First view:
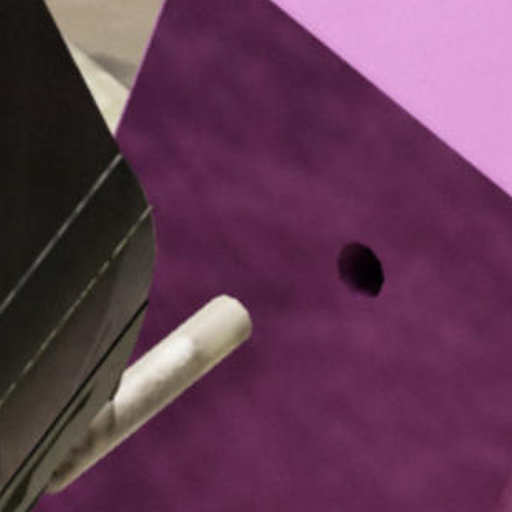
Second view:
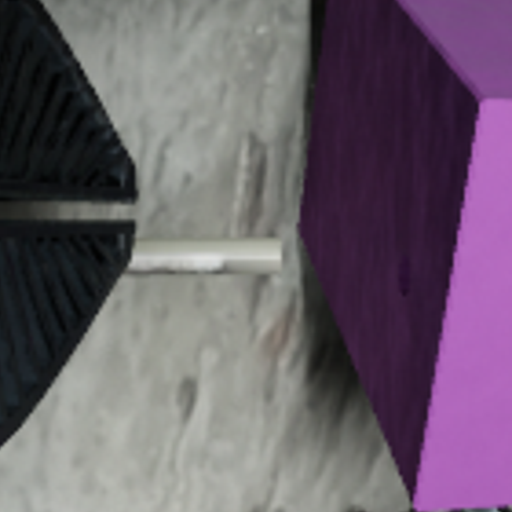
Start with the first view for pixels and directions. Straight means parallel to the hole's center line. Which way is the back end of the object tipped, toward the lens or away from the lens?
Away from the lens
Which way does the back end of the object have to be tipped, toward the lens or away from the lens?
Toward the lens
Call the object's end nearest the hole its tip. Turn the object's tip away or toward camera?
away
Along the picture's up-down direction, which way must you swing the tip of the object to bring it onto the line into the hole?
Downward
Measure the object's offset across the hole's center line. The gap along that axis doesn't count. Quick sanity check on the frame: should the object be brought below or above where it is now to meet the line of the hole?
Below
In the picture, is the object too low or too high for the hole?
It's too high in the picture.
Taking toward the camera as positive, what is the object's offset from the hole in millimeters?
-2.0 mm
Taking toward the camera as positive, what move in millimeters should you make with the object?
2.0 mm
